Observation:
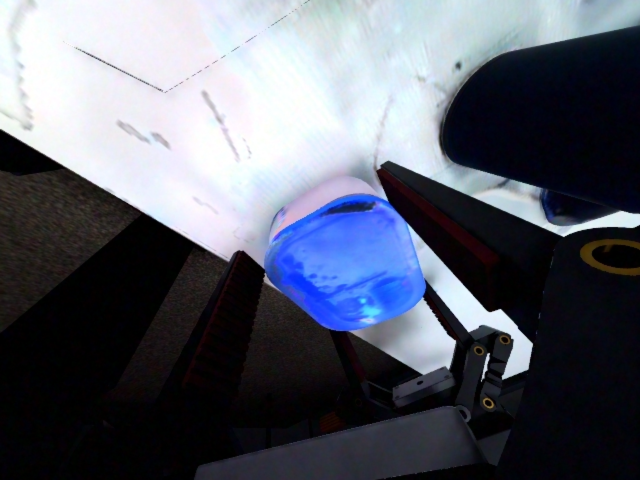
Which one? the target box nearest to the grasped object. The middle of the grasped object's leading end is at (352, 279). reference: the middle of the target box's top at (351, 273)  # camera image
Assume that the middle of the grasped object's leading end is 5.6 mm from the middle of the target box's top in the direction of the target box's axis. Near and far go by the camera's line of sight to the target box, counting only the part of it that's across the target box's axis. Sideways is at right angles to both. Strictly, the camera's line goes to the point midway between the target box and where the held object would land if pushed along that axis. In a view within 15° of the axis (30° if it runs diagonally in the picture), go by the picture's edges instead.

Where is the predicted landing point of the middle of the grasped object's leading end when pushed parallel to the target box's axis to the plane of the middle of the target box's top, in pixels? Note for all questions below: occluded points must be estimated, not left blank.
(350, 273)
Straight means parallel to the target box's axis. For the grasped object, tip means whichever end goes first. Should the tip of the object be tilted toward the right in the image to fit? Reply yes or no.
no
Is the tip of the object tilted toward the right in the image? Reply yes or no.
yes
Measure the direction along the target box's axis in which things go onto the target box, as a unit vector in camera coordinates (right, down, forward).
[-0.19, -0.58, 0.79]
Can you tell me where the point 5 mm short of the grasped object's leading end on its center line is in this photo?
(354, 284)
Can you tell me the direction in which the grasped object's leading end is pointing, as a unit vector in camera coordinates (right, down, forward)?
[-0.10, -0.61, 0.79]
